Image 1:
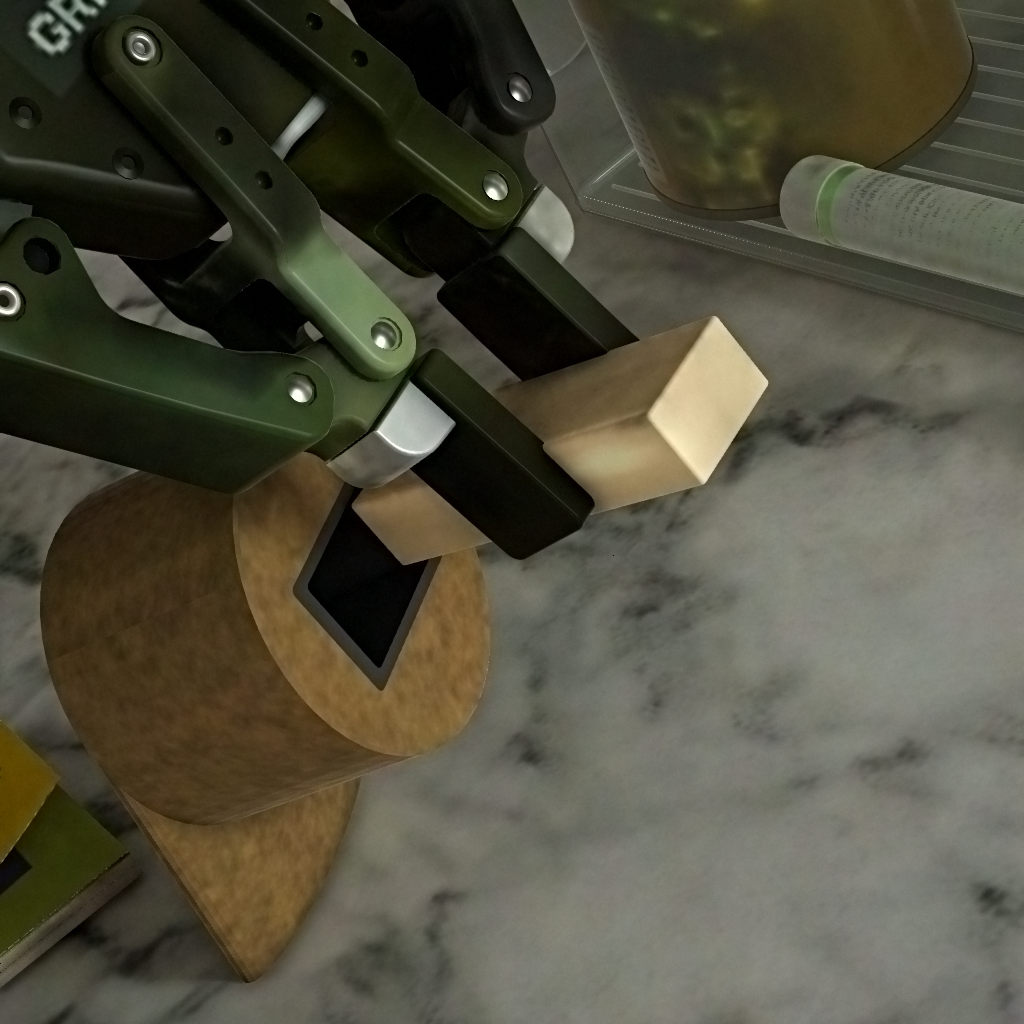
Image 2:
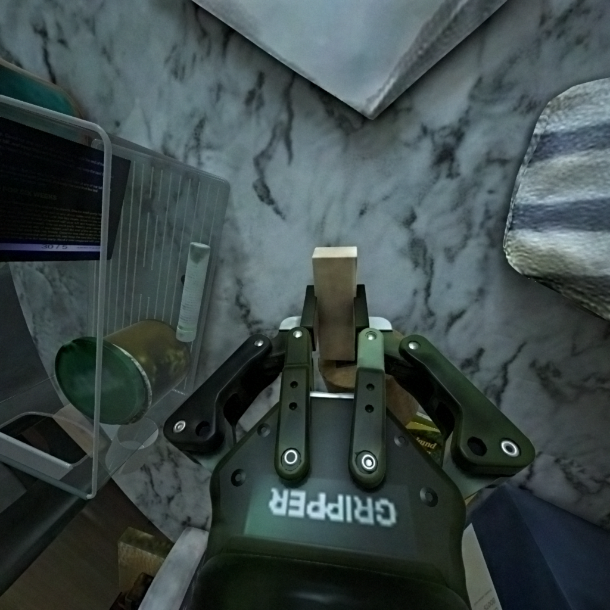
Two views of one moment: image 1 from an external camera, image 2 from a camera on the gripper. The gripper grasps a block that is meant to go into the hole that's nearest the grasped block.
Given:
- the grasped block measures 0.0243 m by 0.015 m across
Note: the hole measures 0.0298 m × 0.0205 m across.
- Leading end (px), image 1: (409, 490)
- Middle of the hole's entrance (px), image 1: (370, 572)
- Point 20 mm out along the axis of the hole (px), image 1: (456, 536)
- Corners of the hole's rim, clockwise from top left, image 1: (360, 476), (429, 557), (379, 670), (306, 588)
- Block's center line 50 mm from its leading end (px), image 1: (596, 433)
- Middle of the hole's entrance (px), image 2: (361, 352)
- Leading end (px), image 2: (337, 352)
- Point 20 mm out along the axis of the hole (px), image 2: (354, 330)
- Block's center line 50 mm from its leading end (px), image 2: (335, 292)
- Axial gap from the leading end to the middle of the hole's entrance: 5.8 mm
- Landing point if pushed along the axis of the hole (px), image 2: (339, 358)
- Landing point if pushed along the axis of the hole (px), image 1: (385, 500)
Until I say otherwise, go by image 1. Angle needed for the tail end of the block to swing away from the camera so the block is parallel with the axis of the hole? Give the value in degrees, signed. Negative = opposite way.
15
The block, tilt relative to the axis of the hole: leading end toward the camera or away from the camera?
Away
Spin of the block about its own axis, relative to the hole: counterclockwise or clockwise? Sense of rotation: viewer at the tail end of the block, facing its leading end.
Clockwise
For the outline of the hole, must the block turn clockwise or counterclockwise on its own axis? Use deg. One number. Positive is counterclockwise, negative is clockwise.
2
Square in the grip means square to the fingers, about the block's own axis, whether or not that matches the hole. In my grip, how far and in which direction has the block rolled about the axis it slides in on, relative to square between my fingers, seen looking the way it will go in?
2° clockwise
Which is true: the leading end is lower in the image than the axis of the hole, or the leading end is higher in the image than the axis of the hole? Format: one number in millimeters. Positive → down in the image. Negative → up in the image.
-10.6
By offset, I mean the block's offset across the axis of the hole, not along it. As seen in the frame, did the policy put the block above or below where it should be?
Above
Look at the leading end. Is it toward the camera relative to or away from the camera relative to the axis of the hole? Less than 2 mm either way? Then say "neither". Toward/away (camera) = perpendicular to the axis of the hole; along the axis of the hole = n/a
Away
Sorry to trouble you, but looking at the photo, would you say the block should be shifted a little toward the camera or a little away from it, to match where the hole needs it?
toward
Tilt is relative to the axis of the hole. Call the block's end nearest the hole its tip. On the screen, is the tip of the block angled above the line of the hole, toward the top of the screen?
Yes
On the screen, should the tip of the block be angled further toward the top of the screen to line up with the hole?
No
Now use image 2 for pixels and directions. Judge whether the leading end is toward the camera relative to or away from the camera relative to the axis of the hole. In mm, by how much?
Toward, 0.3 mm
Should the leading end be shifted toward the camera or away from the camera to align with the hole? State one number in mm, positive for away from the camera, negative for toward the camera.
0.3
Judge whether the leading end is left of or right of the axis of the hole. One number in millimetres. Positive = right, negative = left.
-16.2
